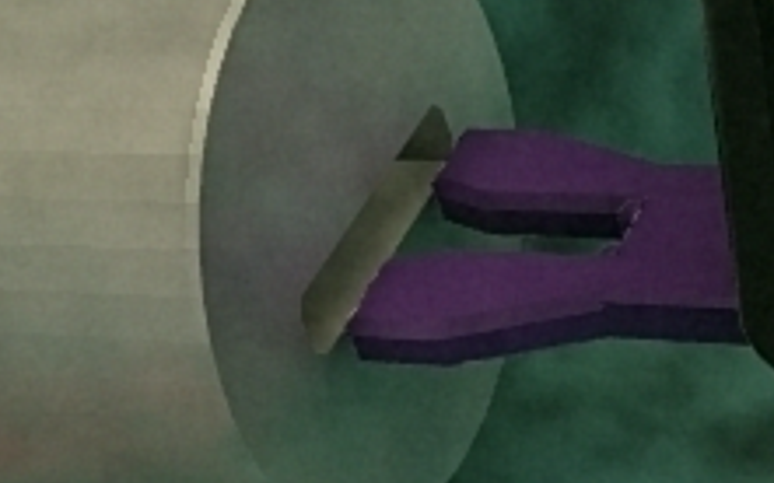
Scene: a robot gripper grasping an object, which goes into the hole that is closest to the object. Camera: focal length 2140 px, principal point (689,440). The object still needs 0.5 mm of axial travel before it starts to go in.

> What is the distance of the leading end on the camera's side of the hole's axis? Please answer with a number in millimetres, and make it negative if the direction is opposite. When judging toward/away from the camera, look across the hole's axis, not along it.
-3
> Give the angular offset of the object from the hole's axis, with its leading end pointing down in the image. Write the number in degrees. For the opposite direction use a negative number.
0
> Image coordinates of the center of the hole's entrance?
(381,224)
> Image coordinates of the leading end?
(408,240)
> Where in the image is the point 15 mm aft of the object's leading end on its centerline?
(611,248)
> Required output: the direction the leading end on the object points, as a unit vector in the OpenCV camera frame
[-0.93, -0.07, 0.35]
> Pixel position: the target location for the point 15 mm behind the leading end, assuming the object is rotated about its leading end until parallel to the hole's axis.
(609,247)
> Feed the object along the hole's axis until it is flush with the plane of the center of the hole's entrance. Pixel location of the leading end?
(401,240)
